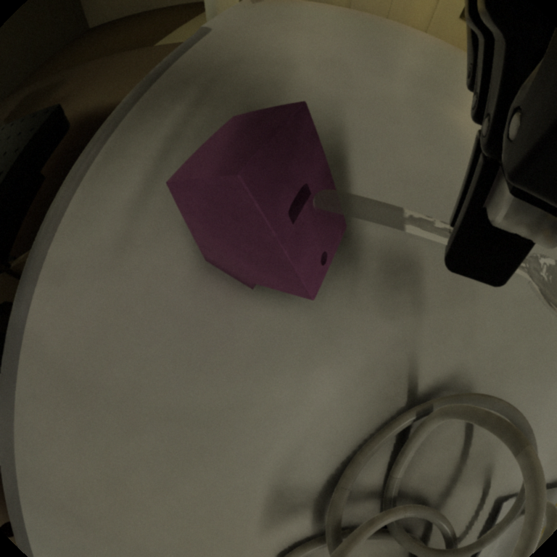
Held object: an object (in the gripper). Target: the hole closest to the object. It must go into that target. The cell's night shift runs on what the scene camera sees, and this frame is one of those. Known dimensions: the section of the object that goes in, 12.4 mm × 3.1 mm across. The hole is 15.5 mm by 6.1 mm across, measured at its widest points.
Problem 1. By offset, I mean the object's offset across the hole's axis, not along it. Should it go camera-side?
Yes.
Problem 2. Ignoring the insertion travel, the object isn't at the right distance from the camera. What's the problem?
It's too far from the camera.
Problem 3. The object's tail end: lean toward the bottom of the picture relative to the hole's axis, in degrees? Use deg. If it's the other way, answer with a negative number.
10
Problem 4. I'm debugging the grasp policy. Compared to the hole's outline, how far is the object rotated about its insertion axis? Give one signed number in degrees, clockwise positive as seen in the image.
9°
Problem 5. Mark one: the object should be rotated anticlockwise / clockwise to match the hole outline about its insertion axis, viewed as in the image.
anticlockwise
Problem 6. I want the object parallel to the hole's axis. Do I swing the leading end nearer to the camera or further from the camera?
further
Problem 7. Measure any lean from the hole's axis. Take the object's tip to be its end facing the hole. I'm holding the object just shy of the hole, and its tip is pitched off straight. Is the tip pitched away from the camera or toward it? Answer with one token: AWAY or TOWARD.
TOWARD
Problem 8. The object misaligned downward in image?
No
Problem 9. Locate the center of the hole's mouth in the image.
(299, 201)
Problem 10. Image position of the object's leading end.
(315, 197)
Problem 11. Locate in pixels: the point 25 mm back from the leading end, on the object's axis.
(385, 216)
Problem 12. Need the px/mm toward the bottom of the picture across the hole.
3.0
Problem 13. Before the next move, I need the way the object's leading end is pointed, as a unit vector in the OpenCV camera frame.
[-0.86, -0.34, 0.38]
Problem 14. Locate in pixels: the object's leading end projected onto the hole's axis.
(306, 202)
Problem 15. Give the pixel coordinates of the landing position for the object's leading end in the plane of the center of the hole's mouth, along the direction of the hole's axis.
(309, 196)
